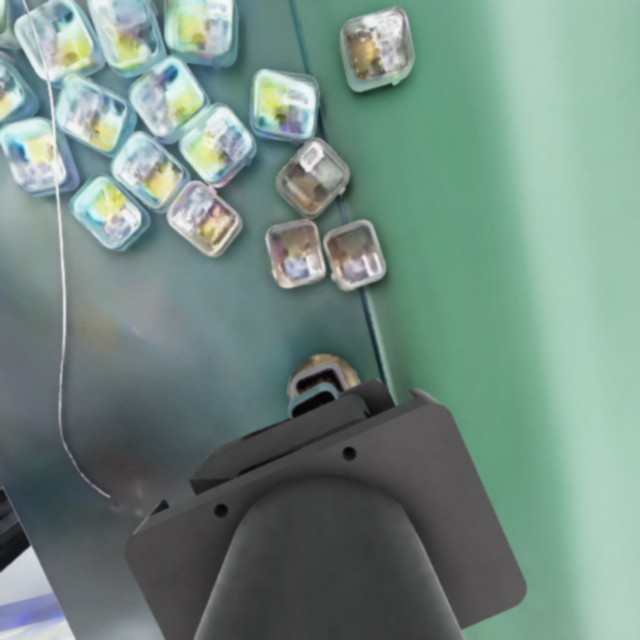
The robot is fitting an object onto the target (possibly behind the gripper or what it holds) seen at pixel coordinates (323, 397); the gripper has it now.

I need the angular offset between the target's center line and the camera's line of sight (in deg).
26 degrees

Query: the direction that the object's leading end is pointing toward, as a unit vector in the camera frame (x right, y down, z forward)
[-0.03, -0.15, 0.99]

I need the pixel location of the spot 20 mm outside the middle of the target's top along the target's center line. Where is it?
x=324, y=411

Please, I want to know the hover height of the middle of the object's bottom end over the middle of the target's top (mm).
2 mm

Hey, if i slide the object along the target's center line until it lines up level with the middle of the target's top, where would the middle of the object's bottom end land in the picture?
x=321, y=412

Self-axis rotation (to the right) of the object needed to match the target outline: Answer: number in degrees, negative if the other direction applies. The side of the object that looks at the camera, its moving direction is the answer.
6

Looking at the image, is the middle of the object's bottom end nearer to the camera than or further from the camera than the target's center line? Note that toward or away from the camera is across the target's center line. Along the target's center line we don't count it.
Further

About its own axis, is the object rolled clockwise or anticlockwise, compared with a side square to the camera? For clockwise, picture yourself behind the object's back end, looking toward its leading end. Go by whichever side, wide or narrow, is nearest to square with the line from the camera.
Anticlockwise

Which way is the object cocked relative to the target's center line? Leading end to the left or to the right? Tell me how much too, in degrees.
Left, 1 degree
